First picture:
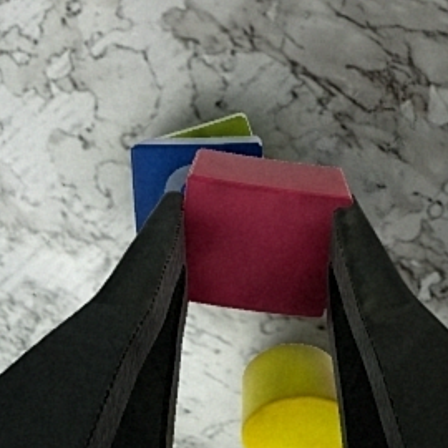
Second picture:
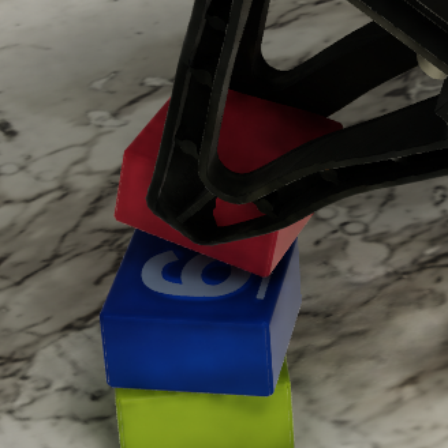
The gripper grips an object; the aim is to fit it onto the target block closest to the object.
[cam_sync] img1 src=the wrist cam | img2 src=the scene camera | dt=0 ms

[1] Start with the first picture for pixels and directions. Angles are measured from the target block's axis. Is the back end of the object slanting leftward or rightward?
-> It slants leftward.
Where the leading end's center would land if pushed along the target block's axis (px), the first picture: (259, 212)
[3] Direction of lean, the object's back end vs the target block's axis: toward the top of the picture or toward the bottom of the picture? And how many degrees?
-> Down, 13°
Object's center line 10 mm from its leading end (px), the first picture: (259, 241)
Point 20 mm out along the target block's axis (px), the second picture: (191, 172)
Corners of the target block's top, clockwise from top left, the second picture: (135, 221), (299, 229), (268, 325), (96, 315)
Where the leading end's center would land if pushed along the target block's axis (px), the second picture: (225, 230)
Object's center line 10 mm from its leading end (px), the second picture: (231, 160)
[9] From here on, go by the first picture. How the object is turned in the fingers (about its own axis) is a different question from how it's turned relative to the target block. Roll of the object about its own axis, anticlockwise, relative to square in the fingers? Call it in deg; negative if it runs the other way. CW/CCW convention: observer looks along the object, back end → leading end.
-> -10
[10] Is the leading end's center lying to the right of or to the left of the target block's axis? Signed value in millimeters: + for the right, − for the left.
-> 13.6
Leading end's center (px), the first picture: (260, 218)
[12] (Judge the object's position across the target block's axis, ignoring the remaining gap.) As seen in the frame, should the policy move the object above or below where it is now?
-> Above
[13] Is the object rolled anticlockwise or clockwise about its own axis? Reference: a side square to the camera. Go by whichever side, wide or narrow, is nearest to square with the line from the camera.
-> Clockwise
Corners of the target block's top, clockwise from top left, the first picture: (128, 144), (262, 141), (269, 264), (138, 266)
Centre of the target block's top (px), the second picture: (199, 271)
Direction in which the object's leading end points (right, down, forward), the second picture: [-0.16, 0.78, 0.61]
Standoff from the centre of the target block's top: 5.1 mm
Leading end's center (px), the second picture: (223, 206)
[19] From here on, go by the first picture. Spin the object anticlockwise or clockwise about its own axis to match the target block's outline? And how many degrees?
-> Anticlockwise, 12°
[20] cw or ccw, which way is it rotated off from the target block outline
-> cw
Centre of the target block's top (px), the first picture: (198, 207)
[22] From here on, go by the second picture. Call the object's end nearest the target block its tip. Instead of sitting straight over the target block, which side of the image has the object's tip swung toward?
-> Left
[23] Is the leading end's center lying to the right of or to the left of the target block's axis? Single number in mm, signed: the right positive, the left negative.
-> 4.9
